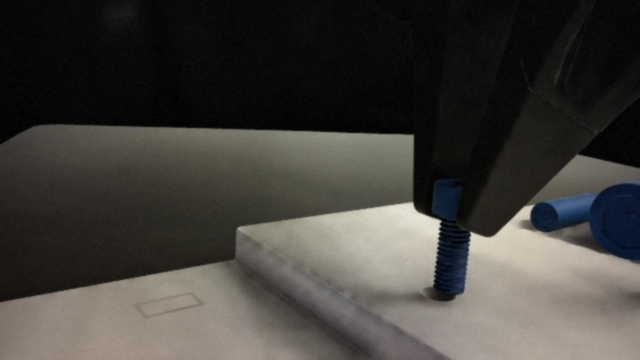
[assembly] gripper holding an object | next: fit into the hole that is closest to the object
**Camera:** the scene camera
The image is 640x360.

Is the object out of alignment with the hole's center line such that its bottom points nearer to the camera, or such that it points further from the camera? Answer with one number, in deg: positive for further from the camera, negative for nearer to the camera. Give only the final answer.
-1
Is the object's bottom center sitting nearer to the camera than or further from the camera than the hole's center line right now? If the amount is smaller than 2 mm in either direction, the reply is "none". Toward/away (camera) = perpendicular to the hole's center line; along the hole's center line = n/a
nearer
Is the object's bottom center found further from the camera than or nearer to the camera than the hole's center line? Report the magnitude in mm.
2.8 mm nearer
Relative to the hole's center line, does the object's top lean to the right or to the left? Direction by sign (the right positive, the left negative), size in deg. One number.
-1
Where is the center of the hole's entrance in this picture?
(438, 293)
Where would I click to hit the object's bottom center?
(448, 289)
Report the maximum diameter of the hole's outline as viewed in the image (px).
34
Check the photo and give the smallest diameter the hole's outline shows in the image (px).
13
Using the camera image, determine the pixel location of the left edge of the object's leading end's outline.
(432, 286)
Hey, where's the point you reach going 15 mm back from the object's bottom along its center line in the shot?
(454, 234)
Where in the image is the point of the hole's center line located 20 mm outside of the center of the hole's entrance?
(446, 222)
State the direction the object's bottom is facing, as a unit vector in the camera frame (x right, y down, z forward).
[-0.05, 0.98, 0.19]
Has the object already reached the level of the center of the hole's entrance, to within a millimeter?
no
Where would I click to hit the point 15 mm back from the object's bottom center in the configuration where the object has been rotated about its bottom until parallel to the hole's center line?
(455, 235)
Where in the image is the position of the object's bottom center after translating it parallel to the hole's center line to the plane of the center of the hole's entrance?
(447, 299)
